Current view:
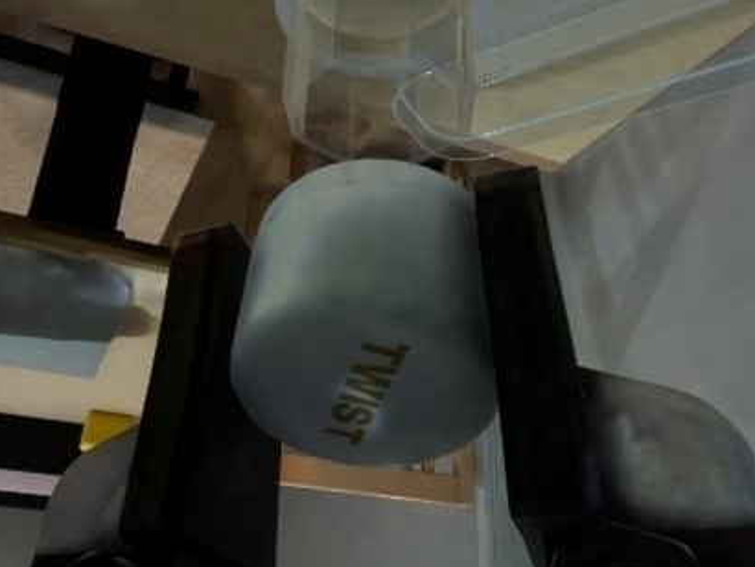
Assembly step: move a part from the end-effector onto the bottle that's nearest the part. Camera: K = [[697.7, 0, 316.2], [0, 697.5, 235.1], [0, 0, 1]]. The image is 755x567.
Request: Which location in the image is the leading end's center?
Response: (375, 260)
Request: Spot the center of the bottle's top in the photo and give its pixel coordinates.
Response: (378, 116)
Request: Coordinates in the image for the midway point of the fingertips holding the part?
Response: (367, 245)
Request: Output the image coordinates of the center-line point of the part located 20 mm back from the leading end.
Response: (361, 384)
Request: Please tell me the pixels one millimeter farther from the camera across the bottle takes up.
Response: 4.5
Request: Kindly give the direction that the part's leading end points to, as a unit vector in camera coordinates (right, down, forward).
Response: [0.13, -0.64, 0.75]
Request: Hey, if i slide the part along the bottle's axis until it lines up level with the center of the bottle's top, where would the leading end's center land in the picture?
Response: (378, 140)
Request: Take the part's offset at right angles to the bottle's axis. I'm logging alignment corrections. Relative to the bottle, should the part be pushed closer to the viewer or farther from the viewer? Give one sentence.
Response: It should be pushed closer to the viewer.
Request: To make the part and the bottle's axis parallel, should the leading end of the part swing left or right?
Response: left
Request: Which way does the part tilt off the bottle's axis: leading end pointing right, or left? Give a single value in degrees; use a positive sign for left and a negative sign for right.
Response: -3
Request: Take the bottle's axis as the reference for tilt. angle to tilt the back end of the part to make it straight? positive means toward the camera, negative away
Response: -23°
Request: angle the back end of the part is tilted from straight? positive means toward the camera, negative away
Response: +23°
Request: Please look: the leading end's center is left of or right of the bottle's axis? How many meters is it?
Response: 0.000 m
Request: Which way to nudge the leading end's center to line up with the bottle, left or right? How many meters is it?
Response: 0.000 m
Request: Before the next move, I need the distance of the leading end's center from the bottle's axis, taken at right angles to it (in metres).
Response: 0.006 m
